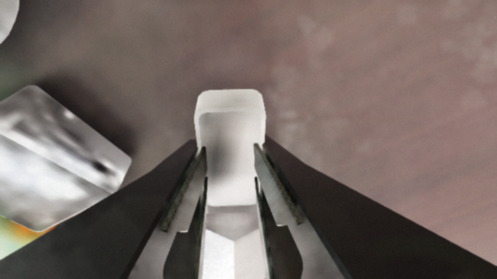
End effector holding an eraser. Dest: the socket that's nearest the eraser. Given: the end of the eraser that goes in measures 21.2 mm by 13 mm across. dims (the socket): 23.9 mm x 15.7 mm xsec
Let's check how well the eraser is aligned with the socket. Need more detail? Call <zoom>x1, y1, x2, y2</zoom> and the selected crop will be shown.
<zoom>150, 70, 350, 270</zoom>
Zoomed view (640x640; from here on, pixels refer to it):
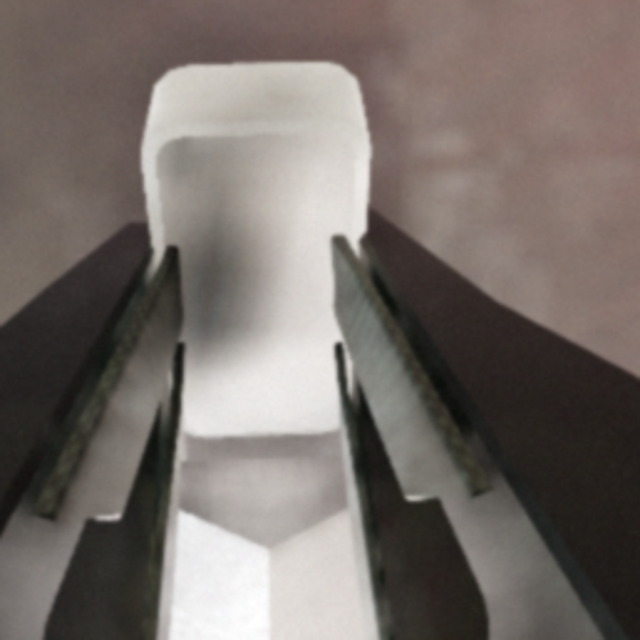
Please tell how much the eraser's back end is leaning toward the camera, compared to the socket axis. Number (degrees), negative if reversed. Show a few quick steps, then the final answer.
Leading end at (264, 399)
30 mm back along its center line: (256, 196)
If it were straight, that would be at (263, 186)
The difference has a component of 9.8 px toward the camera
At about 4.83 px/mm, that's 9.8 / 4.83 = 2.0 mm
Its back end leans asin(2.0 / 30) = 4° that way, so its leading end points away from the camera
=> +4
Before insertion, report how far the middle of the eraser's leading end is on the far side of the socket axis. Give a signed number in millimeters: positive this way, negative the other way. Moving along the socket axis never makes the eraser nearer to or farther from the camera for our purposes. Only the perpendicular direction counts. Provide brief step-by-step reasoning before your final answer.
Leading end at (264, 399), socket at (265, 413)
Gap along the axis ≈ 5.8 mm
Pushed straight in, it lands at (264, 433)
Its miss has a component of 20.2 px toward the camera
Scale that way ≈ 5.64 px/mm
Offset = 20.2 / 5.64 = 3.6 mm
=> -3.6
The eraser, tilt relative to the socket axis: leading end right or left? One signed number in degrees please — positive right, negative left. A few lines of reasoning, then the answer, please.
Leading end at (264, 399)
30 mm back along its center line: (256, 196)
If it were straight, that would be at (263, 186)
The difference has a component of 6.5 px left
At about 9.66 px/mm, that's 6.5 / 9.66 = 0.7 mm
Its back end leans asin(0.7 / 30) = 1° that way, so its leading end points right
=> +1
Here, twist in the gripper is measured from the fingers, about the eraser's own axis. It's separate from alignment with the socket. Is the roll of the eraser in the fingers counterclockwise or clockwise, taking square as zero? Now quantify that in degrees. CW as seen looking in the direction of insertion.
clockwise, 1 degree
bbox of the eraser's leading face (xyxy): [183, 359, 345, 443]
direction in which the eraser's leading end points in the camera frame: [-0.01, 0.81, 0.59]
